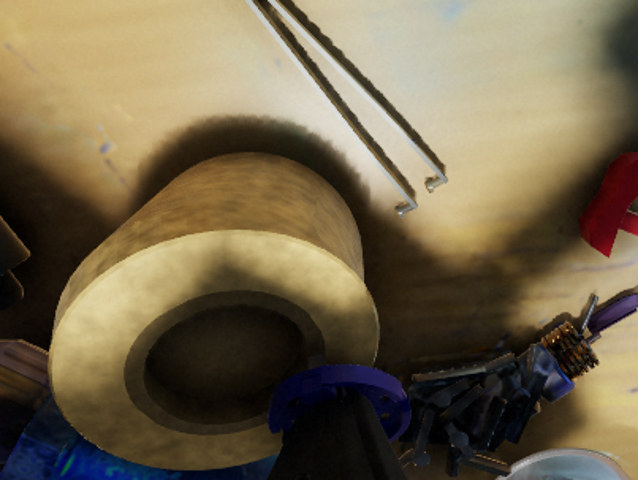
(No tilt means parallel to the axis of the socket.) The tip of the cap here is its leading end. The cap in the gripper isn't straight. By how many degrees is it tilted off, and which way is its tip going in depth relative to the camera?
7°, tip toward the camera

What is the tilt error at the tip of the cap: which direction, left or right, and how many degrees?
Right, 15°

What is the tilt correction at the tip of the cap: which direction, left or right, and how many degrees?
Left, 15°

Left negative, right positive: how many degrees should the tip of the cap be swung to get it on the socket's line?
-15°

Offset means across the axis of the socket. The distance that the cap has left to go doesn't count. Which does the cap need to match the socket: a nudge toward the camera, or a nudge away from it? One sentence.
It needs a nudge toward the camera.

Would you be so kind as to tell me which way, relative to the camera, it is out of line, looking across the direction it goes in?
Away from the camera

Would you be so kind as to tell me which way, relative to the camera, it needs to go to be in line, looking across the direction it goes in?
Toward the camera

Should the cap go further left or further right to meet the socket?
left

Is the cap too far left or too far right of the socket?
right
